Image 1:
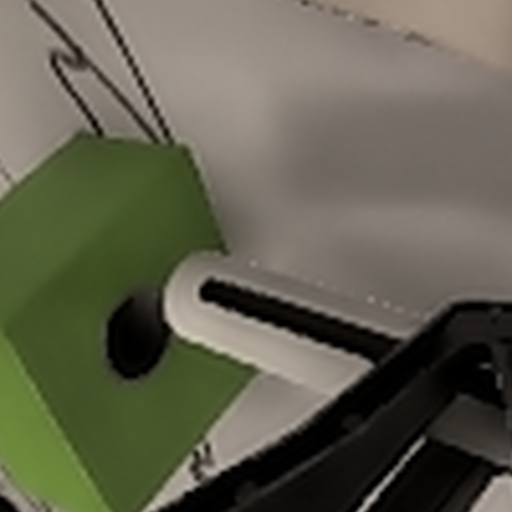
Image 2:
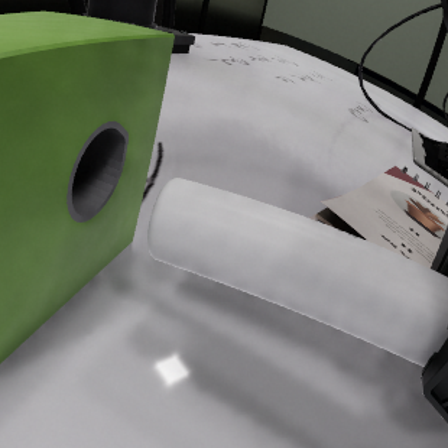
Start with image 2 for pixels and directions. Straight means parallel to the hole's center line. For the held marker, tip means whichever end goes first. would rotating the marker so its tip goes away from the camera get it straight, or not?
no

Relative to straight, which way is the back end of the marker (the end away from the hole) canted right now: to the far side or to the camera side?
Camera side

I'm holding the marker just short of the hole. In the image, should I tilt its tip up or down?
Up

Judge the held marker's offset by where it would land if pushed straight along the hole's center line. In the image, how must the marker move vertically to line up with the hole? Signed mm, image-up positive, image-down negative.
+3 mm

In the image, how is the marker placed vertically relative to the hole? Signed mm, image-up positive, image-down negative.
-3 mm

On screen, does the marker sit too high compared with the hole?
No

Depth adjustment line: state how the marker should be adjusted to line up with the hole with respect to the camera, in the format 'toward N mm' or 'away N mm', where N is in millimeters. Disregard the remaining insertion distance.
toward 10 mm

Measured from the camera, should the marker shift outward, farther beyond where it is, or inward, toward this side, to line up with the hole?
Inward

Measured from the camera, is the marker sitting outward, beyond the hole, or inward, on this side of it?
Outward
